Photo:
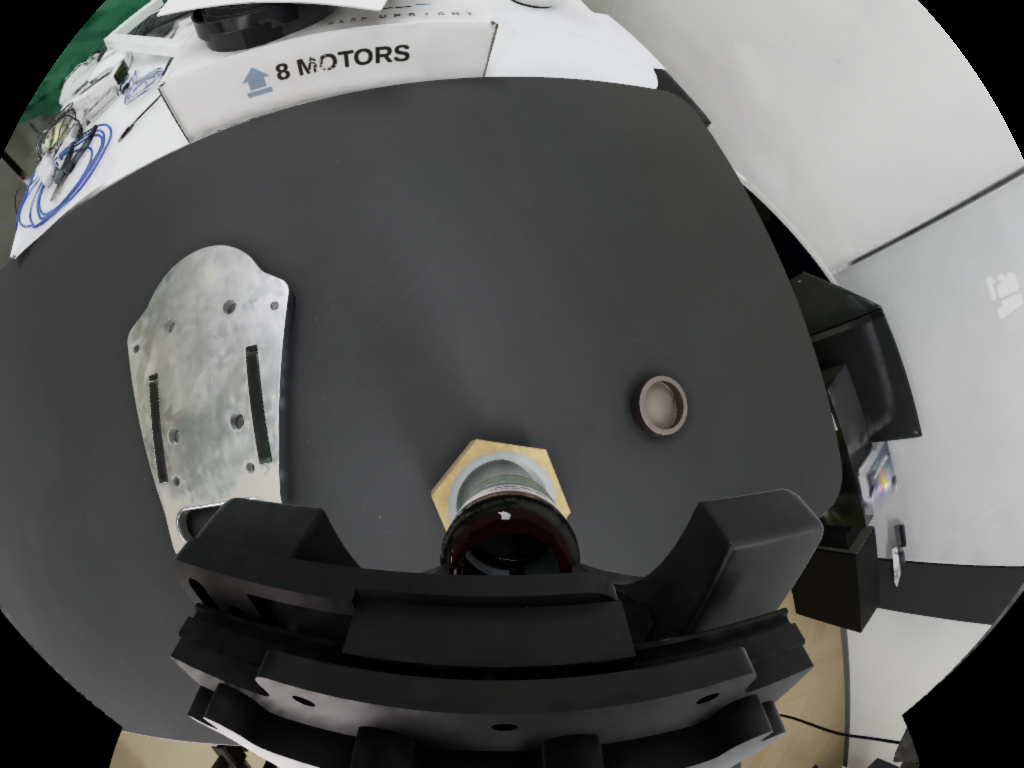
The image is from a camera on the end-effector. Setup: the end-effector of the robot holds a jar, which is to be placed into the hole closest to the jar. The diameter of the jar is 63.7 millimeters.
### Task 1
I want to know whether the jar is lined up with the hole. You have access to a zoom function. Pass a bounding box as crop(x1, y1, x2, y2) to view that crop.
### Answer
crop(410, 410, 640, 640)
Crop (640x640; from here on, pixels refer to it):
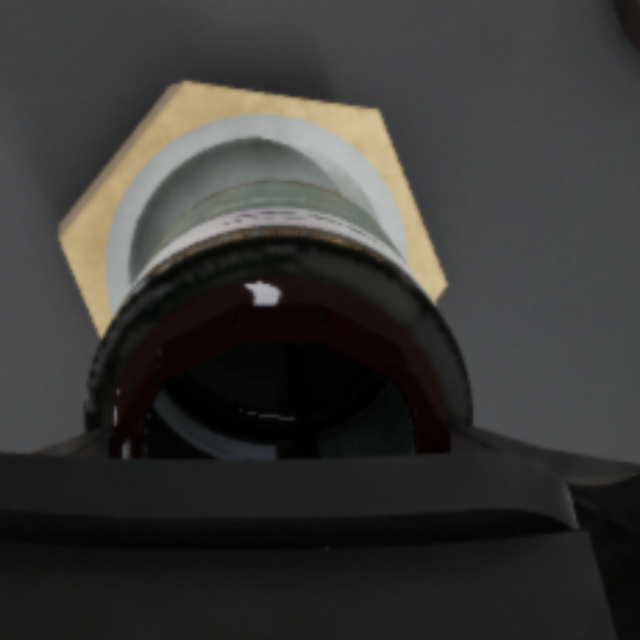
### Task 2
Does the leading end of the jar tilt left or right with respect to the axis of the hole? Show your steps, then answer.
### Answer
Leading end at (275, 307)
50 mm back along its center line: (277, 364)
If it were straight, that would be at (327, 348)
The difference has a component of 48.8 px left
At about 5.04 px/mm, that's 48.8 / 5.04 = 9.7 mm
Its tail end leans asin(9.7 / 50) = 11° that way, so its leading end points right
Answer: Right
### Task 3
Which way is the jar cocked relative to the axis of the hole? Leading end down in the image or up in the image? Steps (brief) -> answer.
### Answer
Leading end at (275, 307)
50 mm back along its center line: (277, 364)
If it were straight, that would be at (327, 348)
The difference has a component of 15.0 px down in the image
At about 4.92 px/mm, that's 15.0 / 4.92 = 3.0 mm
Its tail end leans asin(3.0 / 50) = 3° that way, so its leading end points up in the image
Answer: Up
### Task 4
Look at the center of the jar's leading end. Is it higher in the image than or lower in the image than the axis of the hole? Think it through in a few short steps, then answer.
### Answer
Leading end at (275, 307), hole at (260, 266)
Gap along the axis ≈ 23.9 mm
Pushed straight in, it lands at (256, 292)
Its miss has a component of 25.2 px down in the image
Scale that way ≈ 3.74 px/mm
Offset = 25.2 / 3.74 = 6.7 mm
Answer: Lower
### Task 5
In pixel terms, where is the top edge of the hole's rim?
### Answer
(260, 137)
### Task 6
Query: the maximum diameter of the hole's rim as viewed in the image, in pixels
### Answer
259 px
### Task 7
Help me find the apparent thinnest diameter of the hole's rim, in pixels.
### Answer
252 px
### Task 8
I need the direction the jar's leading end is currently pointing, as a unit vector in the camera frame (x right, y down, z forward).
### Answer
[-0.01, 0.12, 0.99]
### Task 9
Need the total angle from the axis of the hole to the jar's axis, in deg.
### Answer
12°
